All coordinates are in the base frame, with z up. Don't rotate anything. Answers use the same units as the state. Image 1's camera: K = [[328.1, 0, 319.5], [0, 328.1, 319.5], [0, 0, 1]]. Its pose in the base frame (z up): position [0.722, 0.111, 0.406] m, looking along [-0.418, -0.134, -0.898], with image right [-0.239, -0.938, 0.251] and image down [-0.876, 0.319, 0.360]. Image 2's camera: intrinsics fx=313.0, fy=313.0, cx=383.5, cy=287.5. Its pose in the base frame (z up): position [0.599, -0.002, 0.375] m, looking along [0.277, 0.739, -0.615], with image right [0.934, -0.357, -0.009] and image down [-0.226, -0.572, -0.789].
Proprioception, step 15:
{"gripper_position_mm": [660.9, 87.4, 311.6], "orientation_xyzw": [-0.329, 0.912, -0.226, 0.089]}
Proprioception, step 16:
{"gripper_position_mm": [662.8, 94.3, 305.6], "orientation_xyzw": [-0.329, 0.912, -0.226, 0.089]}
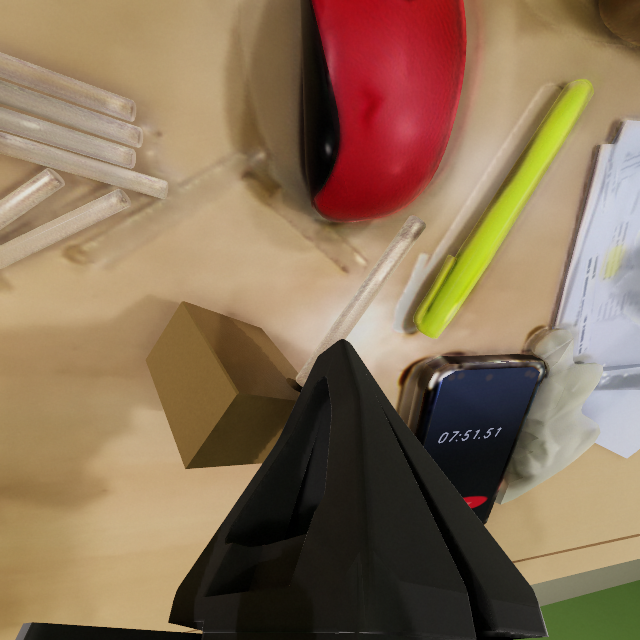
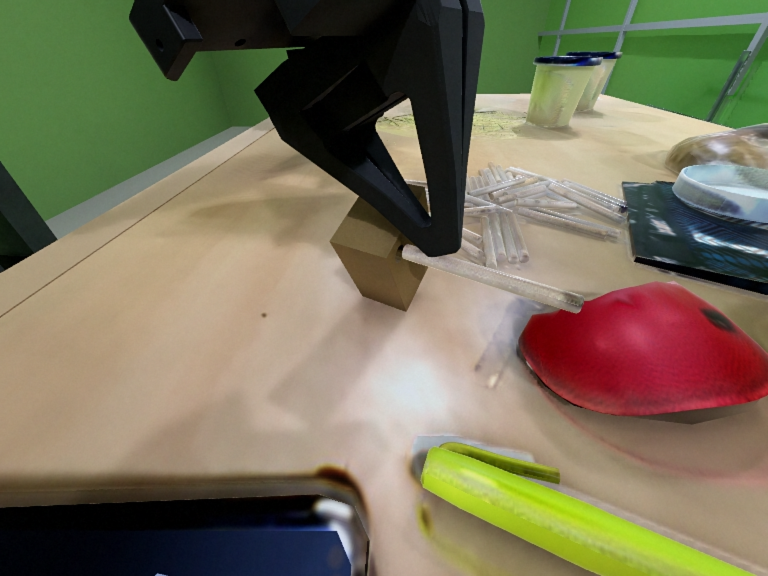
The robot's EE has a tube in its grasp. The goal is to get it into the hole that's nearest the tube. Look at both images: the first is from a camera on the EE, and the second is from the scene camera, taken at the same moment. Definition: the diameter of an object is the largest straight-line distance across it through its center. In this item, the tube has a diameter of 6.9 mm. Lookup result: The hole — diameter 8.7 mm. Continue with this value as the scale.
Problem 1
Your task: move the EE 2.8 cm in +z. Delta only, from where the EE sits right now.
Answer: [0.0, 0.0, 28.0]
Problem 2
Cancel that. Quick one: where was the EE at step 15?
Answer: [660.9, 87.4, 311.6]
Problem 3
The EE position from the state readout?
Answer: [662.8, 94.3, 305.6]
